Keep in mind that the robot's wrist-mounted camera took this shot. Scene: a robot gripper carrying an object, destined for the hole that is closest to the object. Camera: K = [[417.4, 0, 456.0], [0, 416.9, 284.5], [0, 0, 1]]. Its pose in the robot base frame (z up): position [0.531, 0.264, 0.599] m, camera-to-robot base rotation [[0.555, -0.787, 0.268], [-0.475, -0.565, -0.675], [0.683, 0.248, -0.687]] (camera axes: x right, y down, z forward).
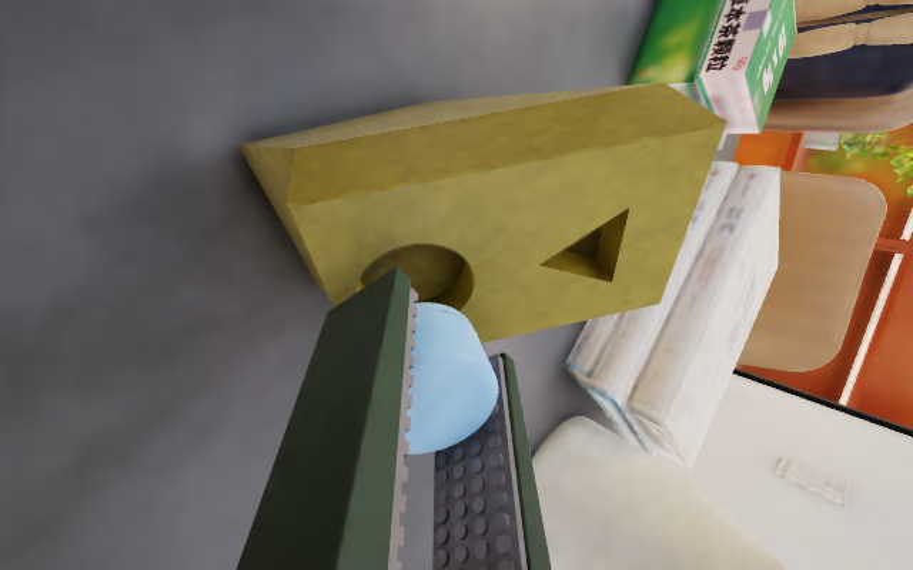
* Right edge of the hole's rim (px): [474, 280]
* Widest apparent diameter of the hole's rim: 118 px
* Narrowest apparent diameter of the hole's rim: 84 px
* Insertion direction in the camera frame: [-0.20, -0.68, 0.71]
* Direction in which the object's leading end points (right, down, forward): [-0.27, -0.52, 0.81]
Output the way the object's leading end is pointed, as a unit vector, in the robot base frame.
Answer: [0.48, -0.13, -0.87]
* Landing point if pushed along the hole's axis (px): [409, 305]
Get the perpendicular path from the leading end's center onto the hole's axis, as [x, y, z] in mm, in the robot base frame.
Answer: [4.0, 3.5, 3.1]
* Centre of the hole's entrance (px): [417, 290]
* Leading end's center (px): [416, 353]
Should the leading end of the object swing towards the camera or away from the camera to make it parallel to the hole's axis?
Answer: Towards
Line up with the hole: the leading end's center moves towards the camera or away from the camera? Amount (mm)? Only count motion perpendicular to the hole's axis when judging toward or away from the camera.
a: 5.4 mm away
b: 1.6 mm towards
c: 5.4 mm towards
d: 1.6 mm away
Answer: c
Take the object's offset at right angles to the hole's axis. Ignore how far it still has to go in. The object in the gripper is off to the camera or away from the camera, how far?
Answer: Away from the camera, 5.4 mm.
